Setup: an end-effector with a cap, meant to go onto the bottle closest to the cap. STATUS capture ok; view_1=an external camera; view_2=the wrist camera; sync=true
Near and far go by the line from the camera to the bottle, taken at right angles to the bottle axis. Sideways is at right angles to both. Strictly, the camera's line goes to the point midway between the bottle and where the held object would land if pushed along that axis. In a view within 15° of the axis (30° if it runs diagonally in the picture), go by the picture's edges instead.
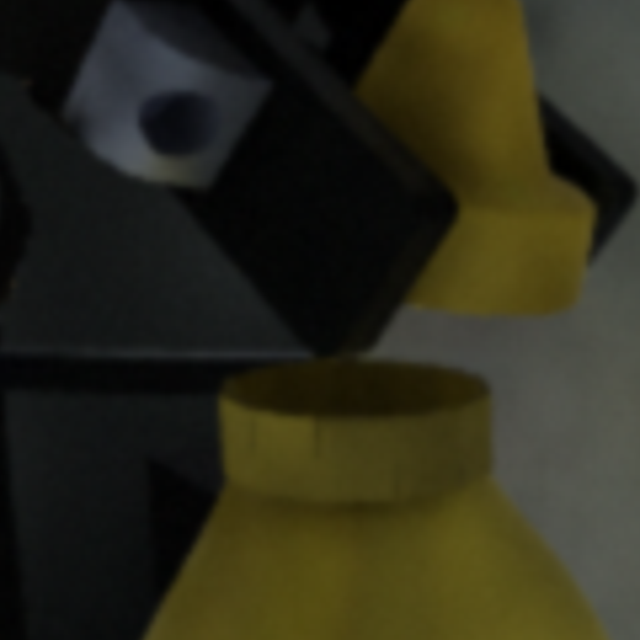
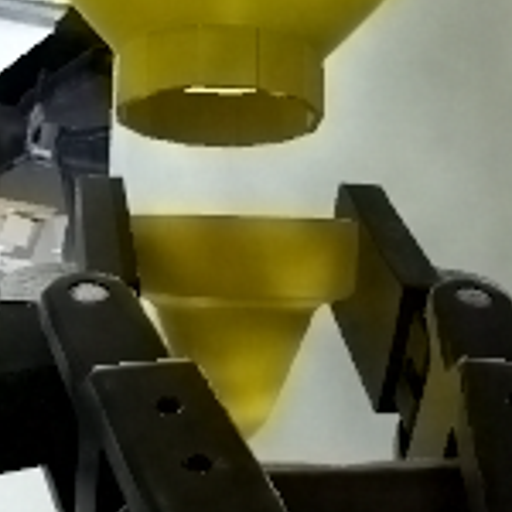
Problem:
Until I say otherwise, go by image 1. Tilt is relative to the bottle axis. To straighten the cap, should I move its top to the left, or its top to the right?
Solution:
Top to the left

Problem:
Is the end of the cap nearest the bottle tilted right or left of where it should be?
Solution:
left

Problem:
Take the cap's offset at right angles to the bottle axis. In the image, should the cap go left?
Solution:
Yes

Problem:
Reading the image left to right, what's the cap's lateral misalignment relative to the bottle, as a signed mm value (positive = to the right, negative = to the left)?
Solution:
+8 mm

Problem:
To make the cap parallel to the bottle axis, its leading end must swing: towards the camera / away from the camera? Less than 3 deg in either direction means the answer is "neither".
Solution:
Towards

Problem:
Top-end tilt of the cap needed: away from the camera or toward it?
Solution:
The top end needs tilting 4.8° away from the camera.
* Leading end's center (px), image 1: (419,268)
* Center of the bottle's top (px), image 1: (355,386)
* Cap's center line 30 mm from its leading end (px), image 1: (466,13)
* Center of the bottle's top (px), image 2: (218,119)
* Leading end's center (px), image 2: (237,218)
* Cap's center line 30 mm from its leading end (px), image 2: (230,406)
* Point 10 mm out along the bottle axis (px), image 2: (217,182)
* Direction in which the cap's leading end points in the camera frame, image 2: [0.03, -1.00, -0.01]
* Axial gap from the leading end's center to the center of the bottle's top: 14 mm
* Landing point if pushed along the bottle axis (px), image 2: (238,133)
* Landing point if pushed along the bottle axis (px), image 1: (421,386)
